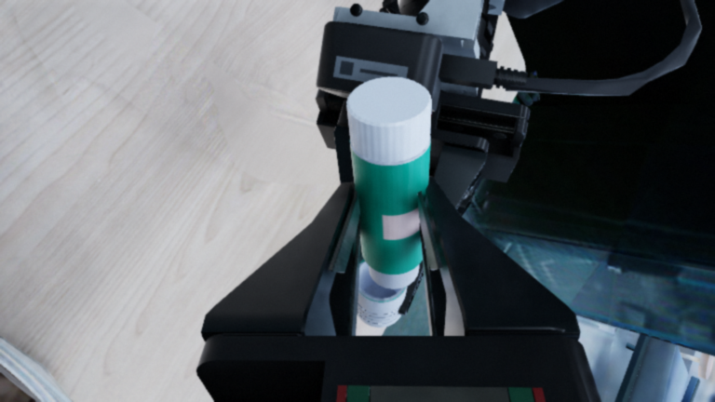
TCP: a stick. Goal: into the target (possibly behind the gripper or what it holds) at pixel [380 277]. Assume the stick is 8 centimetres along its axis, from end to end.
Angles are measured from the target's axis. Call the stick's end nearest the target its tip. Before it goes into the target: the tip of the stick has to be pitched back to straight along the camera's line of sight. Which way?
Away from the lens
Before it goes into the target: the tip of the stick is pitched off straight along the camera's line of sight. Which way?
Toward the lens
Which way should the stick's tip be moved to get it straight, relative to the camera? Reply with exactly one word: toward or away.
away
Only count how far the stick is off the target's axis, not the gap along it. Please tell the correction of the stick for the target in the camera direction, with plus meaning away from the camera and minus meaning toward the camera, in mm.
+9 mm
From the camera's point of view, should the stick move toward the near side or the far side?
Toward the far side.
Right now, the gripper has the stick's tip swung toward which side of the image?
Right
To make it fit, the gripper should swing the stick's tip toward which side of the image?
Left
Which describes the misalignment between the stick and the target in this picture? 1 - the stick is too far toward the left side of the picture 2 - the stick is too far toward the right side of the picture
2
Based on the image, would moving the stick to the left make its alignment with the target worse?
No
